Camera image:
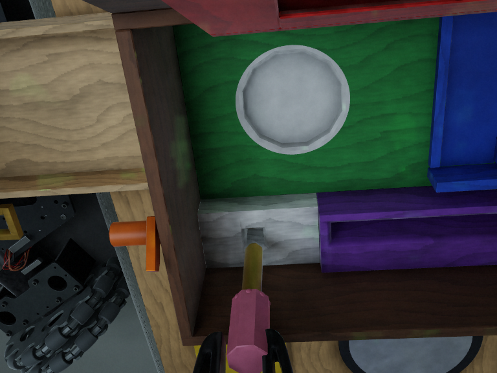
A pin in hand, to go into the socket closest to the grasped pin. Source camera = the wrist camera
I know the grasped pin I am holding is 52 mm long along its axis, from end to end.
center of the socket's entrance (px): (254, 238)
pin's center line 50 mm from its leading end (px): (248, 355)
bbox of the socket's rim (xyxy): [242, 228, 266, 247]
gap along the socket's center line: 8.3 mm
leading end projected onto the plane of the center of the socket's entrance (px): (255, 233)
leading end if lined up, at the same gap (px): (253, 251)

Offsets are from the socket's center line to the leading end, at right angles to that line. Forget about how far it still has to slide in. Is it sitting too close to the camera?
Yes

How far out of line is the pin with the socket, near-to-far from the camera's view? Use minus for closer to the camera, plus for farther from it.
-2.3 mm

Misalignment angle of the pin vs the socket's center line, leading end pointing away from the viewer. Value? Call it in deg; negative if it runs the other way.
-1

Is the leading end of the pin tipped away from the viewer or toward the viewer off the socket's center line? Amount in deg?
toward, 1 degree
